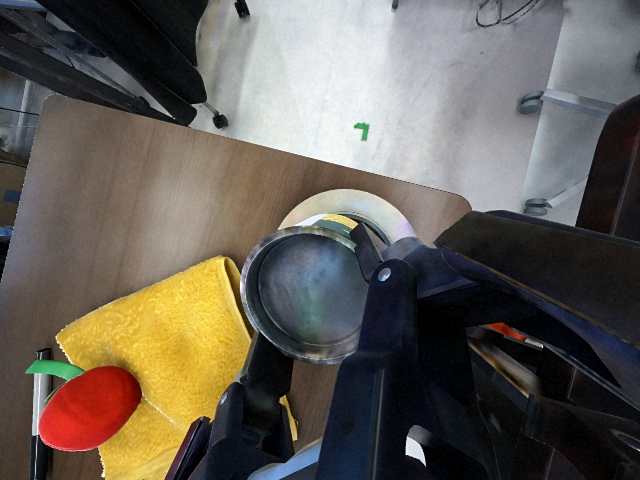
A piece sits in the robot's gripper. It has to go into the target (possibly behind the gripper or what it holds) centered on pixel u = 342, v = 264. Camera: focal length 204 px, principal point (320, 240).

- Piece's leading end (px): (329, 259)
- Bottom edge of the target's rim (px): (342, 316)
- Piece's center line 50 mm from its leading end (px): (312, 294)
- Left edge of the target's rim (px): (292, 264)
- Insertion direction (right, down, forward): [0.14, 0.00, 0.99]
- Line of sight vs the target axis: 7 degrees
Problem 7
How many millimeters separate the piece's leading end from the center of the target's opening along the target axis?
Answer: Hard to tell from nearly end-on: roughly 5 to 21 mm. A side view would help.
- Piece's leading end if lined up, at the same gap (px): (341, 266)
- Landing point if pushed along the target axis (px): (330, 257)
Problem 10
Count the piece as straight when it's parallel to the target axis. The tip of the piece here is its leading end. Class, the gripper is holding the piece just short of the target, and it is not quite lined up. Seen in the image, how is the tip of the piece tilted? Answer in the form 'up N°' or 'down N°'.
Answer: up 14°
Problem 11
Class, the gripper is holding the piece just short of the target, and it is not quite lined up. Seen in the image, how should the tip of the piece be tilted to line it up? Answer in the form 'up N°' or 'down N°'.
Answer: down 14°
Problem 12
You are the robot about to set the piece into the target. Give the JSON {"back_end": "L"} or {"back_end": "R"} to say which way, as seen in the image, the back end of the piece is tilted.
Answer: {"back_end": "L"}
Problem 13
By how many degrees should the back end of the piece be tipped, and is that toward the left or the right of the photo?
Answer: 4°, toward the right.
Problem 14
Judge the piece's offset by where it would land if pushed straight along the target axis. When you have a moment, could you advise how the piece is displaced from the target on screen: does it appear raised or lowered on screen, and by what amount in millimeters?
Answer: Raised, 5.1 mm
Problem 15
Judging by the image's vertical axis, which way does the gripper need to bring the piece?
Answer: Down
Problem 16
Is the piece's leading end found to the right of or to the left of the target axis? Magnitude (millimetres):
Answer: Left, 8.5 mm
